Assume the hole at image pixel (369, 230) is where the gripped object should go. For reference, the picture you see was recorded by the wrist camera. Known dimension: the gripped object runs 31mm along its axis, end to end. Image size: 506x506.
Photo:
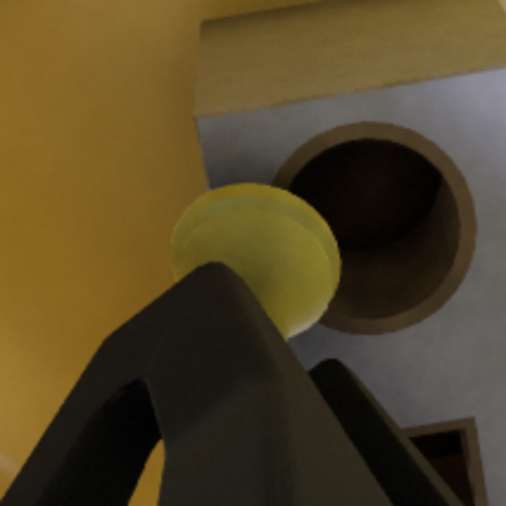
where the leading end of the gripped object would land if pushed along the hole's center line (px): [255, 223]
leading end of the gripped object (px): [256, 252]
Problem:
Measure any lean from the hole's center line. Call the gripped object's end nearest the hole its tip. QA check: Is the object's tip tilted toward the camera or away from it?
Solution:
The tip is tilted 19° toward the camera.
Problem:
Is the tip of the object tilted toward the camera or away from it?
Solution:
toward
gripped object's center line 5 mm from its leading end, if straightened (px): [256, 271]
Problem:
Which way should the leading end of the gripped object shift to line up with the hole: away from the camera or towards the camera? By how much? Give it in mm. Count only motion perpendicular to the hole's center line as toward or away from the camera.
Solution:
away, 1.8 mm
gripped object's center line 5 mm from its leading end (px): [251, 287]
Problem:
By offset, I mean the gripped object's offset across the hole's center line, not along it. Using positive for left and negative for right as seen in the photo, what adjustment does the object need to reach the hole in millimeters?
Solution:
-10.9 mm
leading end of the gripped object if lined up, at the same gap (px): [374, 259]
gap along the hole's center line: 7.6 mm
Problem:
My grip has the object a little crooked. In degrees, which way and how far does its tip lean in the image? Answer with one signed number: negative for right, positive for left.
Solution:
-7°
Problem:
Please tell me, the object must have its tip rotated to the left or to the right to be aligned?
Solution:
To the left.
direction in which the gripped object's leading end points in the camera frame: [0.06, -0.61, 0.79]
